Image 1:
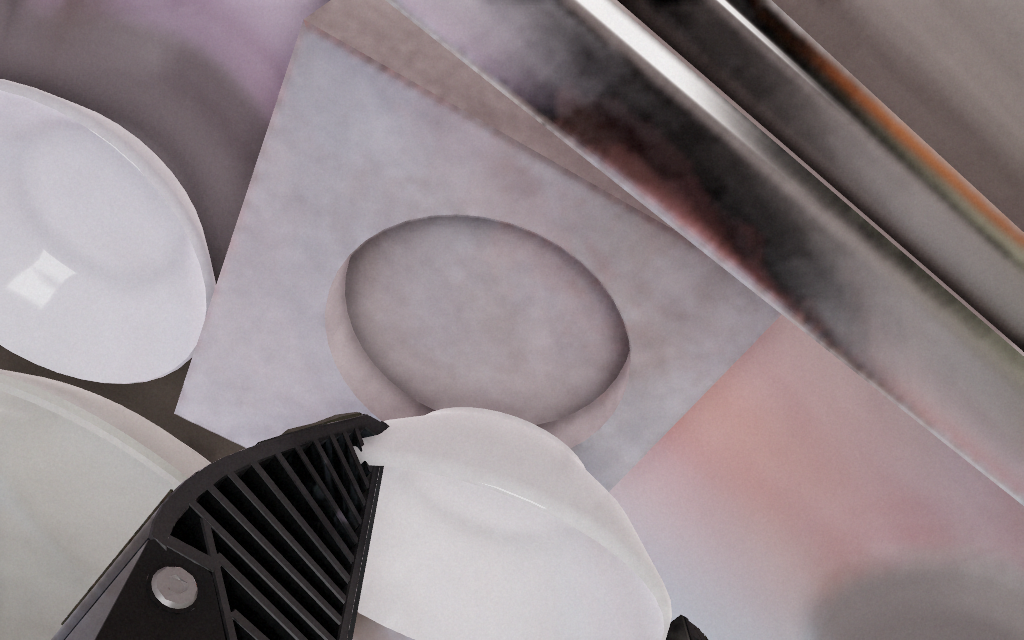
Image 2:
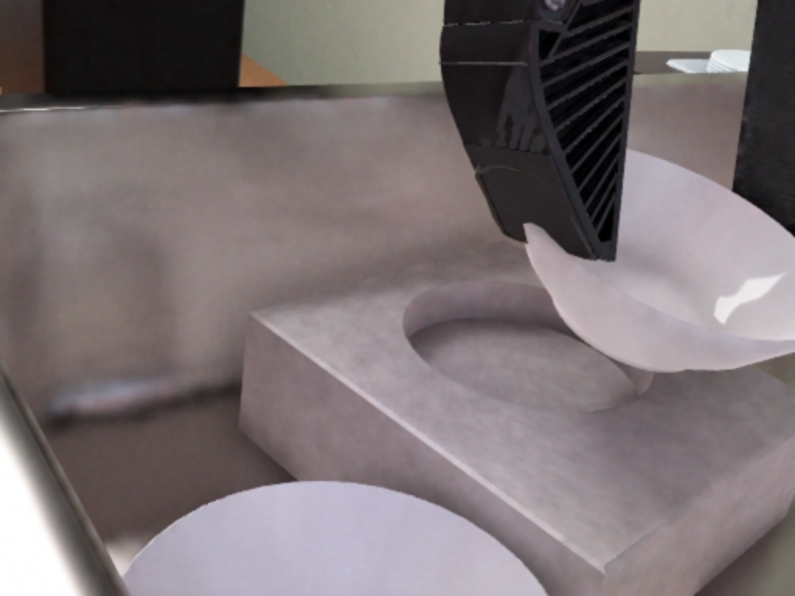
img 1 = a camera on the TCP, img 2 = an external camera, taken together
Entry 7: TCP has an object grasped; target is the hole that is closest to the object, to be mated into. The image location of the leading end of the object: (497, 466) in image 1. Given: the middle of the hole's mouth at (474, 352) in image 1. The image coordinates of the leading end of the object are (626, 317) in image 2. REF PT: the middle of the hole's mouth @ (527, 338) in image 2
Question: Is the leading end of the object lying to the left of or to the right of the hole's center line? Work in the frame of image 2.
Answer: right
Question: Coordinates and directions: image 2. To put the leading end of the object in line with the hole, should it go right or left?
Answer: left
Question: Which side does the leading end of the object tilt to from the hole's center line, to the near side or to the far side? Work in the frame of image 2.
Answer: far side
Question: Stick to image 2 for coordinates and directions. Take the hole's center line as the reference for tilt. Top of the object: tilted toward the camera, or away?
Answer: Toward
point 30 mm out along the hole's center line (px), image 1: (432, 472)
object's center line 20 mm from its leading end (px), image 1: (465, 562)
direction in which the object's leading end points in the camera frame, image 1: [0.26, -0.71, 0.65]
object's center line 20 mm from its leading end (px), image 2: (667, 245)
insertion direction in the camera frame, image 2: [-0.14, 0.88, 0.45]
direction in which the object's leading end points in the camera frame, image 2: [-0.29, 0.77, 0.57]
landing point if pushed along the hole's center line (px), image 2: (616, 351)
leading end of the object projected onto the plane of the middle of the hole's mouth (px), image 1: (505, 433)
